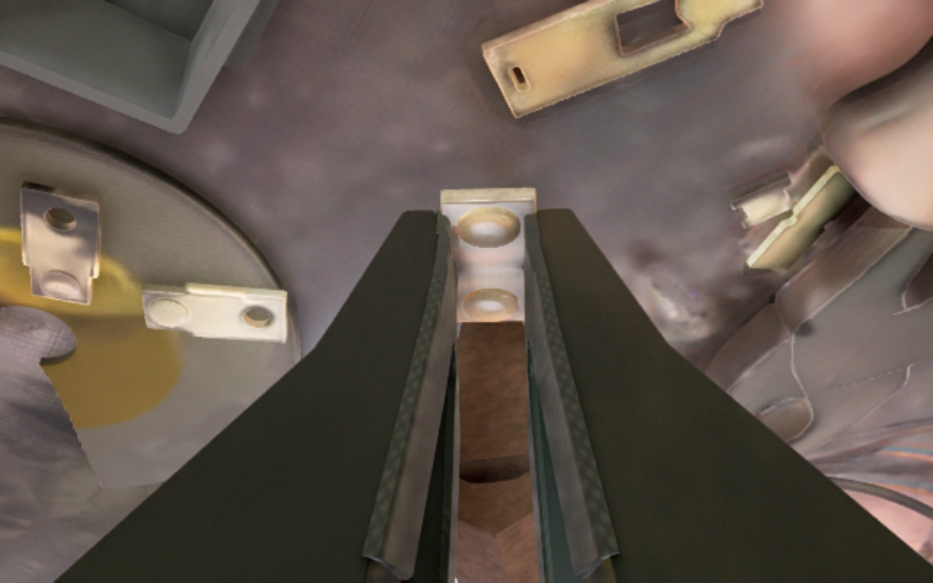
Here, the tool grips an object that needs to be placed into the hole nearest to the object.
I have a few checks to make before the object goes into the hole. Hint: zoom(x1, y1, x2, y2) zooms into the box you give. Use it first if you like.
zoom(140, 33, 690, 583)
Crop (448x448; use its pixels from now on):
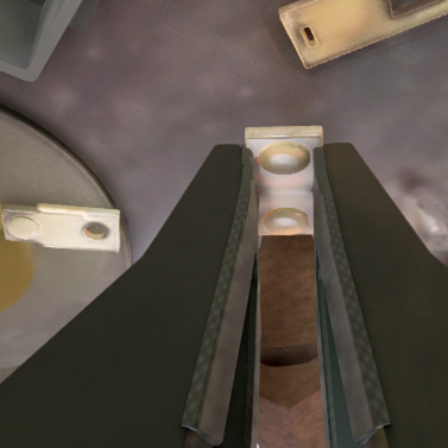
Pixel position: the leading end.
(286,233)
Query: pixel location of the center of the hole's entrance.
(288,355)
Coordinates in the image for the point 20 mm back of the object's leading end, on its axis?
(284,150)
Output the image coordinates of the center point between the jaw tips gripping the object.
(284,181)
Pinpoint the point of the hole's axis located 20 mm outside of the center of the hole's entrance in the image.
(265,278)
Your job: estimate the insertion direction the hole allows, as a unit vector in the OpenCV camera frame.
[0.19, 0.69, 0.70]
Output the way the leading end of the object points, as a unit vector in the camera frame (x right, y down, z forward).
[0.03, 0.55, 0.84]
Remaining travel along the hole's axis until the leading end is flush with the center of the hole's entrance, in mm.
24.9 mm
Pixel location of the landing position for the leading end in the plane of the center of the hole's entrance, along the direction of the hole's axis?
(311,333)
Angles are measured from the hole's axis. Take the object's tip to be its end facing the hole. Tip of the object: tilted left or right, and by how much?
Left by 6°
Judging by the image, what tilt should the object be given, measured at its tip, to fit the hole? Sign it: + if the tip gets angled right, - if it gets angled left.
6°
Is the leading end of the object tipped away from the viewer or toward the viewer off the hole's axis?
Away
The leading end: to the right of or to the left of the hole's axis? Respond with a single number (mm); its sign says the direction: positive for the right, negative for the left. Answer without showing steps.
4.7
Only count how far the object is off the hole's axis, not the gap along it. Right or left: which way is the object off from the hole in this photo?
It's off to the right.
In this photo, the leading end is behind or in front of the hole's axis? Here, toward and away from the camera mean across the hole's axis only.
Behind
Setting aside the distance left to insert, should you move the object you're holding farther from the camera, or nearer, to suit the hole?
Nearer
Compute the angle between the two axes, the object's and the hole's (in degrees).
15 deg
